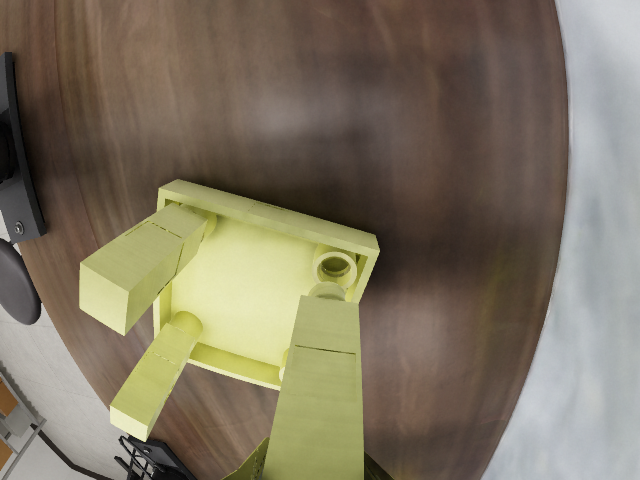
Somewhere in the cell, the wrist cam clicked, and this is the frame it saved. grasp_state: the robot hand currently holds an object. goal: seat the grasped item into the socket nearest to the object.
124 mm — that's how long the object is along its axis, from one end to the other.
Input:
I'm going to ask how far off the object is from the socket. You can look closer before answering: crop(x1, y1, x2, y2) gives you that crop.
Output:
crop(190, 190, 430, 430)
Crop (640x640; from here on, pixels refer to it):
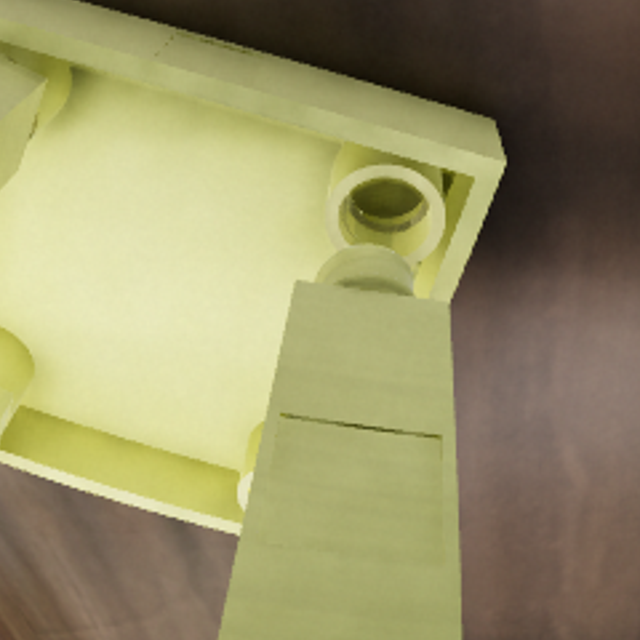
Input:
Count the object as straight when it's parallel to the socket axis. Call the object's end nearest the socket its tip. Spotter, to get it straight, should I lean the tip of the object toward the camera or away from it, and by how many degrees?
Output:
Away from the camera, 2°
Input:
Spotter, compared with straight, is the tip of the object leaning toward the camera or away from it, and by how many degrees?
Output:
Toward the camera, 2°
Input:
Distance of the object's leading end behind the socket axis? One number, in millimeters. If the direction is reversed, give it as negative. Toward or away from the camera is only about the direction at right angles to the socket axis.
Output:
-3.3
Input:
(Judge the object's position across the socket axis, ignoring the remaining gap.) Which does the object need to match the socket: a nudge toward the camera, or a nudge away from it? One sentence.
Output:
It needs a nudge away from the camera.
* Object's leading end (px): (368, 279)
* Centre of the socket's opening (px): (385, 219)
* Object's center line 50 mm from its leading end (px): (354, 436)
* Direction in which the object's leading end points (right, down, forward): [0.07, -0.41, 0.91]
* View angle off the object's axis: 34°
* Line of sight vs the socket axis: 28°
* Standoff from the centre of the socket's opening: 35.2 mm
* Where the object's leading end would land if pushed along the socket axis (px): (372, 207)
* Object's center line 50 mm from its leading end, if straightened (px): (358, 429)
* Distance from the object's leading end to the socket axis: 4.8 mm
